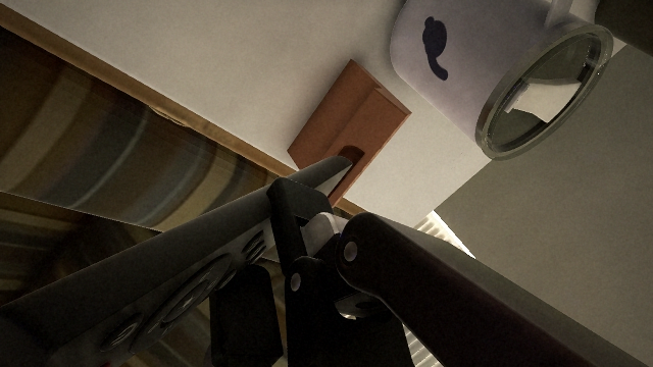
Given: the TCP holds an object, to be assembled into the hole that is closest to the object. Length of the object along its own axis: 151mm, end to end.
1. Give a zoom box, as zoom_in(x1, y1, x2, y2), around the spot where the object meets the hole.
zoom_in(140, 30, 440, 330)
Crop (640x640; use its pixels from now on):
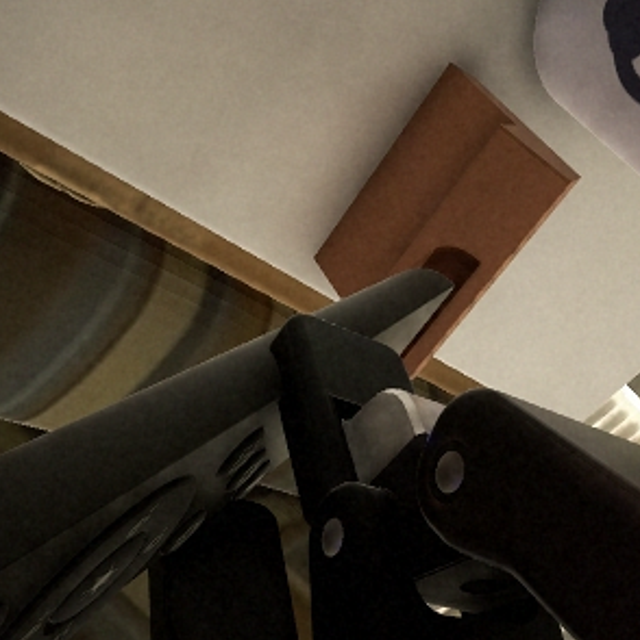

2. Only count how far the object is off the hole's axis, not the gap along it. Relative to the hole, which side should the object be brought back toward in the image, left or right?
Left

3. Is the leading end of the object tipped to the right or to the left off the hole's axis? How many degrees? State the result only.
right, 1 deg

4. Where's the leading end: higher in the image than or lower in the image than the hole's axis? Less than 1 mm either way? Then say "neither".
higher
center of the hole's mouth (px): (421, 296)
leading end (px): (390, 323)
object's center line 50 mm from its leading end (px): (296, 380)
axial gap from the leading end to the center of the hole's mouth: 42.7 mm
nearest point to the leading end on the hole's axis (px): (369, 329)
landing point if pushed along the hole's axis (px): (439, 290)
